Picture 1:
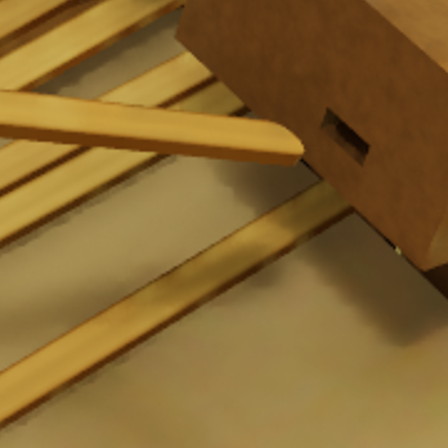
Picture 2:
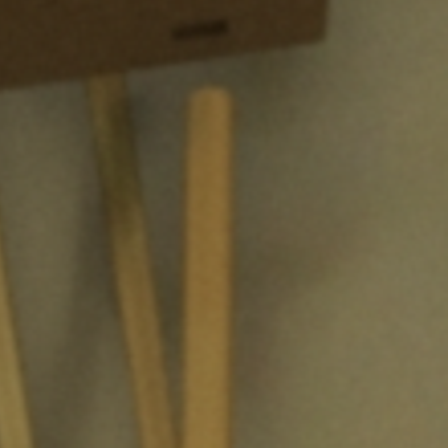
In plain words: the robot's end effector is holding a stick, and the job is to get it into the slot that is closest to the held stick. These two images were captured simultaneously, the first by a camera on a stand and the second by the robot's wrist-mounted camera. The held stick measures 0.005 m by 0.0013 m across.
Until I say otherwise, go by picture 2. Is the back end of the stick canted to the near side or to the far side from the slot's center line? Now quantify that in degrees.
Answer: 16° to the near side
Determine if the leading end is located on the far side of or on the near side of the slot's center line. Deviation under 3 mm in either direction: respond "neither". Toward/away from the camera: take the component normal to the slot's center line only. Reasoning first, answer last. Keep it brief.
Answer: Picture 2: leading end at (210, 93), slot at (200, 30)
Picture 1: leading end at (294, 144), slot at (344, 136)
Let g be the gap along the axis, d the offset away from picture 2's camera, and s the offset to the right in picture 2
s ≈ 0.2 mm
In picture 2 it looks 5.6 mm out along the axis: 0.86 g + 0.5 d = 5.6
In picture 1 it looks -0.6 mm across the axis (down is positive): 0.69 d + 0.72 s = -0.6
Solving: g = 7.1 mm, d = -1.1 mm
=> neither
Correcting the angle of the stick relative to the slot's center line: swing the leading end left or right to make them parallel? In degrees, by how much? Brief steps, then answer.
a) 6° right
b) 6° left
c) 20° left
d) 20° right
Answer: Leading end at (210, 93)
30 mm back along its center line: (207, 345)
If it were straight, that would be at (243, 381)
The difference has a component of 31.0 px left
At about 9.7 px/mm, that's 31.0 / 9.7 = 3.2 mm
Its back end leans asin(3.2 / 30) = 6° that way, so its leading end points right
=> b
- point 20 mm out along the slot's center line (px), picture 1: (184, 184)
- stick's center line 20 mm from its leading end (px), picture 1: (132, 127)
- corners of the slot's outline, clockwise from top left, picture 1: (327, 106), (370, 146), (362, 166), (319, 127)
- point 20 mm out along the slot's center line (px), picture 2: (223, 222)
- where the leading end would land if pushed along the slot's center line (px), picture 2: (201, 23)
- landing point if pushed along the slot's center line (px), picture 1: (349, 128)
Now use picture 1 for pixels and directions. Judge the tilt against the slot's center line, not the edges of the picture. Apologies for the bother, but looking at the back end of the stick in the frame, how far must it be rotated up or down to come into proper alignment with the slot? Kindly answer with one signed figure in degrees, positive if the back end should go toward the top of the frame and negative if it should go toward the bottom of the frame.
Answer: -15°
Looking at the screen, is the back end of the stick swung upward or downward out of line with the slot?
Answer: upward
